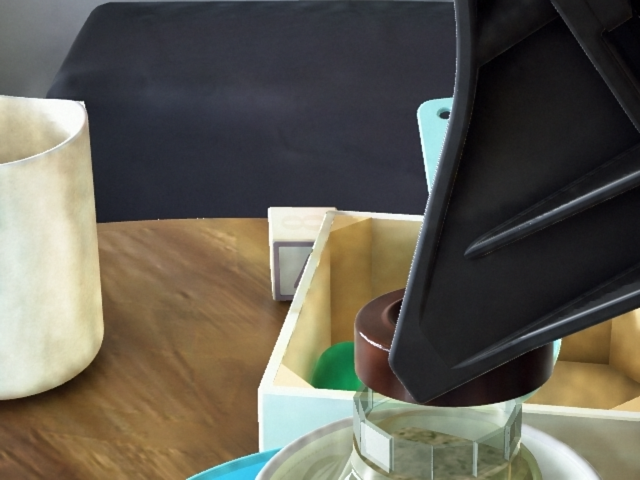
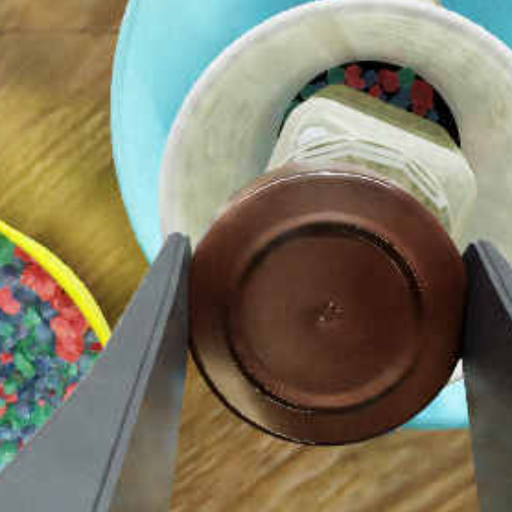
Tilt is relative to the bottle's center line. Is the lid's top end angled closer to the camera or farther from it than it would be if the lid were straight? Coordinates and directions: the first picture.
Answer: It's angled farther from the camera.
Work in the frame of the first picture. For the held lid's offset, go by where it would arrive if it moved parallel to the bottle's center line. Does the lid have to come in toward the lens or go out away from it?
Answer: out
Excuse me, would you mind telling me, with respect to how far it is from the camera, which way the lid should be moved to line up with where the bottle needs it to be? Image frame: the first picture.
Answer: Farther from the camera
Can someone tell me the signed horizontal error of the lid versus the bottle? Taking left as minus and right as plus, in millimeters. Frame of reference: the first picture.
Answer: +3.6 mm
